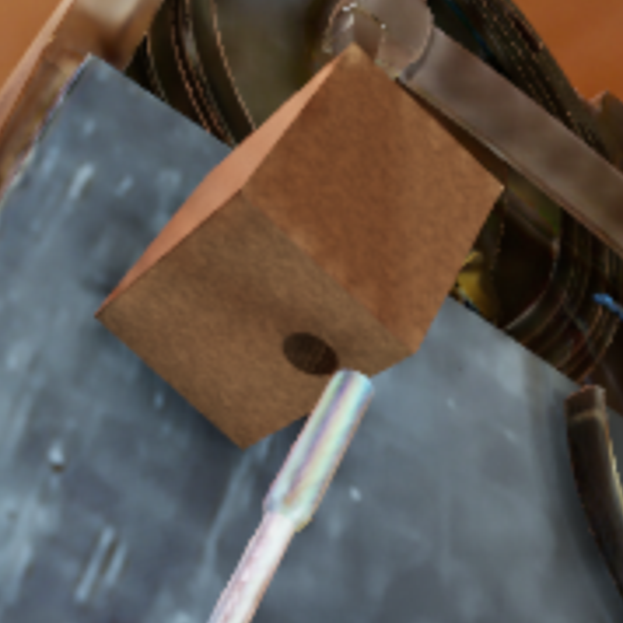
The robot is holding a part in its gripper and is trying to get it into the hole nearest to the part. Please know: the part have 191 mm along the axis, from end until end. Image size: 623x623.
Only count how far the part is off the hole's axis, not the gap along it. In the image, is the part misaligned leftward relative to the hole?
No
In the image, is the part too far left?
No
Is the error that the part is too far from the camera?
No
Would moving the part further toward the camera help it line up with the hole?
No
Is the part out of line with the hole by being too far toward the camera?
Yes
